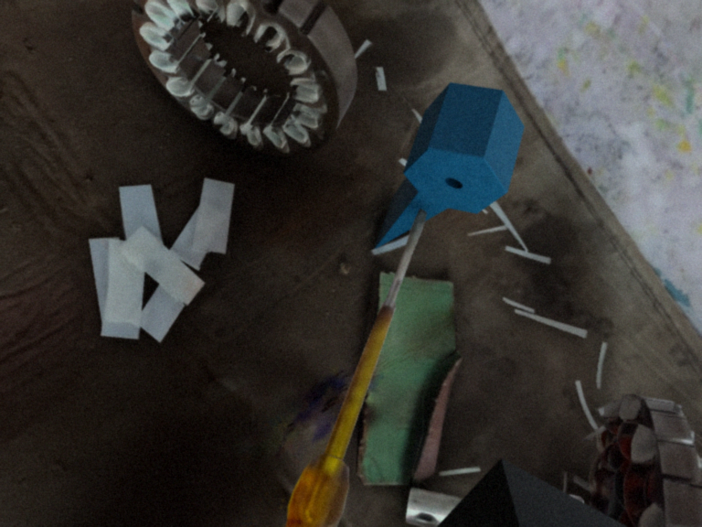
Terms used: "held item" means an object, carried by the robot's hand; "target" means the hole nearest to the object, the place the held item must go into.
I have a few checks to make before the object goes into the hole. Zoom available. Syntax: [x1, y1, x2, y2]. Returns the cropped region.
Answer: [370, 140, 500, 270]
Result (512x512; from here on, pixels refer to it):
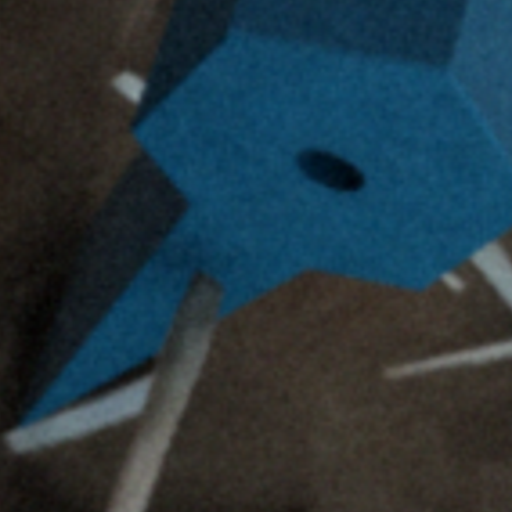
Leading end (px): [210, 277]
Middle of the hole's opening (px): [329, 170]
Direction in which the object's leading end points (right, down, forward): [0.34, -0.79, 0.51]
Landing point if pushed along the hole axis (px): [217, 257]
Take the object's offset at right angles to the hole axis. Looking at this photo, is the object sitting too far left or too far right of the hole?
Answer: It's sitting too far left.
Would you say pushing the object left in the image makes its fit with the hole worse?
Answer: Yes
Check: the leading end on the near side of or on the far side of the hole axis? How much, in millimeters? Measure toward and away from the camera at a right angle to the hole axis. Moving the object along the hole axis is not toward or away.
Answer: 20.9 mm to the far side
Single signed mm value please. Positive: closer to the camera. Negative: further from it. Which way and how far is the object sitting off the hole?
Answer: -20.9
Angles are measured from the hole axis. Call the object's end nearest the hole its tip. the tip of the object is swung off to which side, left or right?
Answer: right
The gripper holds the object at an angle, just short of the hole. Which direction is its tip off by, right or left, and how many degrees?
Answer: Right, 2 degrees
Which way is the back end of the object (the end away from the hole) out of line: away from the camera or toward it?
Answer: Toward it
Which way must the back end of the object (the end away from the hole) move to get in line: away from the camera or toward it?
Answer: Away from the camera
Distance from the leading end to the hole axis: 22.5 mm
